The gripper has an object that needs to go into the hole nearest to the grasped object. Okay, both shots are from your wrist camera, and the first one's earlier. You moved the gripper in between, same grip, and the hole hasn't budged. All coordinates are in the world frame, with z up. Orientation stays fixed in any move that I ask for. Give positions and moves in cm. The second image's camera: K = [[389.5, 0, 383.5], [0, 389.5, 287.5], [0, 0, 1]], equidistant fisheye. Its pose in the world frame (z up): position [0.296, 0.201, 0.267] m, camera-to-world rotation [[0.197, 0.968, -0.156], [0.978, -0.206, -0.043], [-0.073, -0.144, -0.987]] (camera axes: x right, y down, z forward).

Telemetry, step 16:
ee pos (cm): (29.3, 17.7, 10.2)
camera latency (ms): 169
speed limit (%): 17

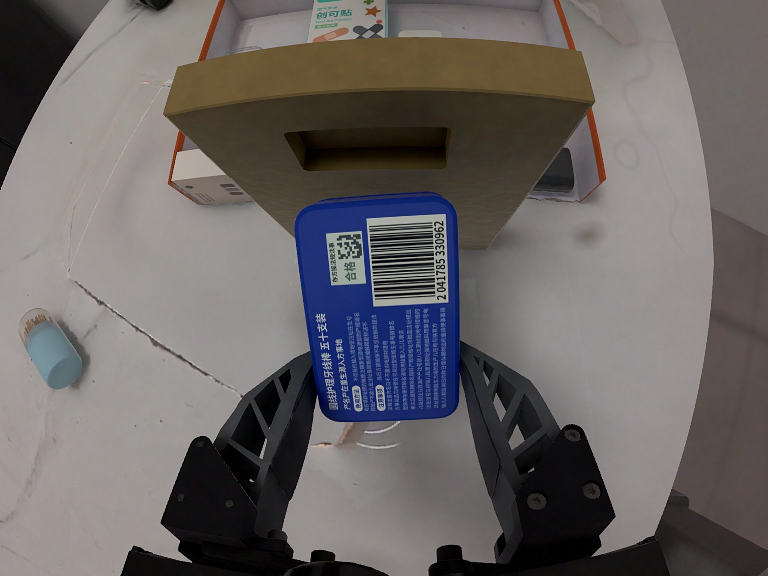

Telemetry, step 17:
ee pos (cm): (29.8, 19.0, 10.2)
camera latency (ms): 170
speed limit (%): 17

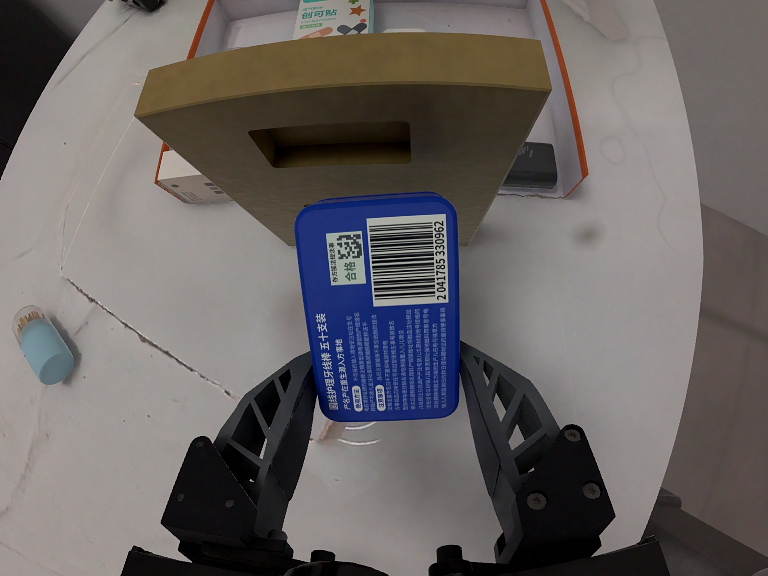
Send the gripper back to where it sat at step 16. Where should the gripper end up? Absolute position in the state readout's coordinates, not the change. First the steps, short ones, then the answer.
Now at (29.8, 19.0, 10.2)
Move by (-0.5, -1.3, 0.0)
x: 29.8 - 0.5 = 29.3
y: 19.0 - 1.3 = 17.7
z: 10.2 + 0.0 = 10.2
So: (29.3, 17.7, 10.2)
